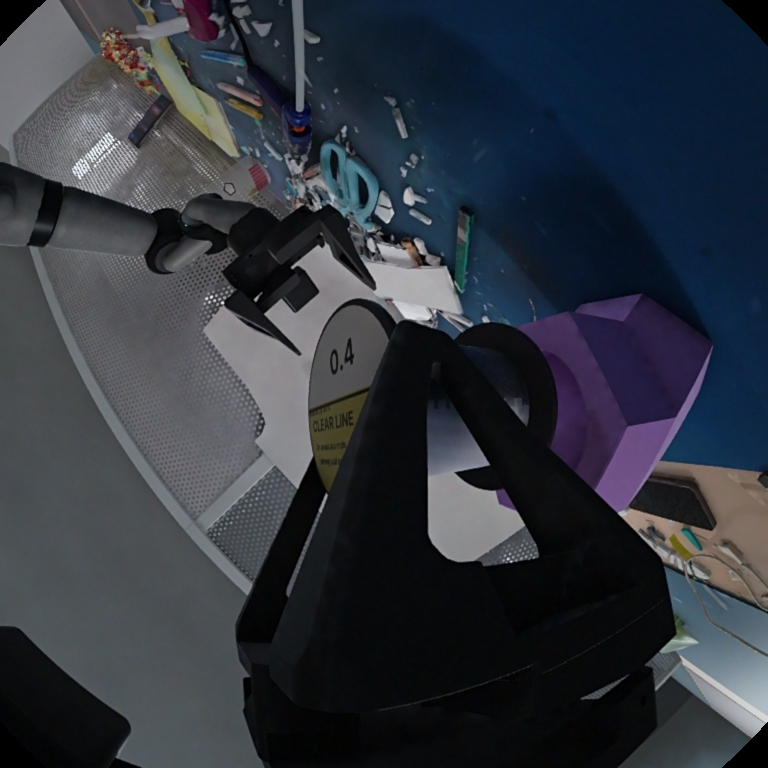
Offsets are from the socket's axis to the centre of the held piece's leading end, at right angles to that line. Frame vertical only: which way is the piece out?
Toward the top
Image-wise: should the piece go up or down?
Down
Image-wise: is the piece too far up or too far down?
Too far up
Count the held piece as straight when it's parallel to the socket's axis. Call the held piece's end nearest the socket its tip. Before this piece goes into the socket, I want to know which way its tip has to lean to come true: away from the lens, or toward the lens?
Toward the lens
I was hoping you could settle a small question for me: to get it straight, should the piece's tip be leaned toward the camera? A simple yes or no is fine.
Yes
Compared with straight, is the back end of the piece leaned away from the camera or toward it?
Toward the camera
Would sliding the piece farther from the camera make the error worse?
No
